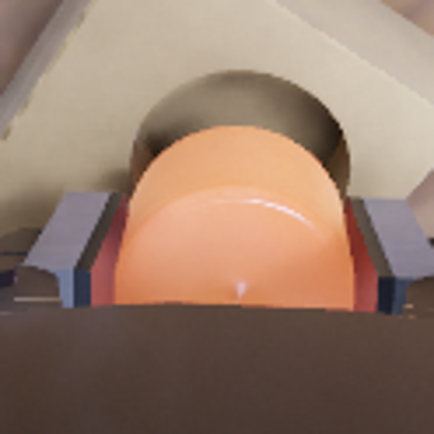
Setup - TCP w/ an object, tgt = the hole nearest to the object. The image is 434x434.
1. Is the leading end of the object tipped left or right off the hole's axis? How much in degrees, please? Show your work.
Leading end at (236, 232)
20 mm back along its center line: (234, 289)
If it were straight, that would be at (232, 330)
The difference has a component of 0.6 px right
At about 8.89 px/mm, that's 0.6 / 8.89 = 0.1 mm
Its tail end leans asin(0.1 / 20) = 0° that way
So: 0 degrees

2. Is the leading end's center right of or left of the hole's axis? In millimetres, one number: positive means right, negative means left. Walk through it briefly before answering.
Leading end at (236, 232), hole at (240, 170)
Gap along the axis ≈ 8.6 mm
Pushed straight in, it lands at (237, 195)
Its miss has a component of 2.3 px left
Scale that way ≈ 7.75 px/mm
Offset = 2.3 / 7.75 = 0.3 mm
So: -0.3

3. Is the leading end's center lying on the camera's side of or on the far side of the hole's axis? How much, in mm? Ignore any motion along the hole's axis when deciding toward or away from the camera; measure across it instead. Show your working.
Leading end at (236, 232), hole at (240, 170)
Gap along the axis ≈ 8.6 mm
Pushed straight in, it lands at (237, 195)
Its miss has a component of 25.3 px away from the camera
Scale that way ≈ 6.63 px/mm
Offset = 25.3 / 6.63 = 3.8 mm
So: 3.8 mm to the far side

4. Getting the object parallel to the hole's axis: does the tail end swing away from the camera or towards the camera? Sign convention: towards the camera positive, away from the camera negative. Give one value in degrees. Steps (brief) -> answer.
If it were straight, the object would be seen about 34° from end-on
It's seen about 19° from end-on
Its tail end leans 34 - 19 = 15° towards the camera, so its leading end points away from the camera
So: -15

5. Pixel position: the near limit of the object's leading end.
(239, 125)

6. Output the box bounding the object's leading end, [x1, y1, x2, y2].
[127, 126, 344, 332]

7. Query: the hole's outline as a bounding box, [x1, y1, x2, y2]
[130, 70, 350, 260]

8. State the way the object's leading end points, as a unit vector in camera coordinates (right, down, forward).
[0.00, -0.39, 0.92]
